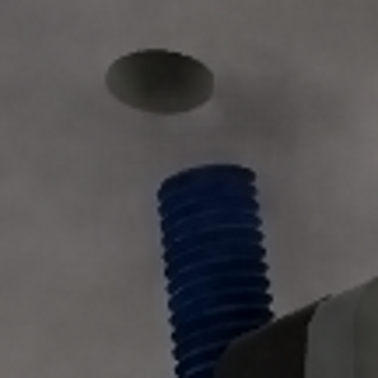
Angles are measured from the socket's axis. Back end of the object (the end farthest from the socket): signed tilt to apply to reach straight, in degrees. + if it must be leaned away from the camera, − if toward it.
-10°

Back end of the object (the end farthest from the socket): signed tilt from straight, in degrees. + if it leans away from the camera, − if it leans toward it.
10°

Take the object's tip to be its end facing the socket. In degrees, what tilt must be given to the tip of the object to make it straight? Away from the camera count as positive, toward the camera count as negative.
+10°

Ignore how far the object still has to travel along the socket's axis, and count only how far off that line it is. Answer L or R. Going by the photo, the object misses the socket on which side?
R

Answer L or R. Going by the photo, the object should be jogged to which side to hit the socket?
L

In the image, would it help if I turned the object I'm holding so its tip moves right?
Yes

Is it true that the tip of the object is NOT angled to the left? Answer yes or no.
no

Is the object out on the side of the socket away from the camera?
Yes

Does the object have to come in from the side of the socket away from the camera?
Yes
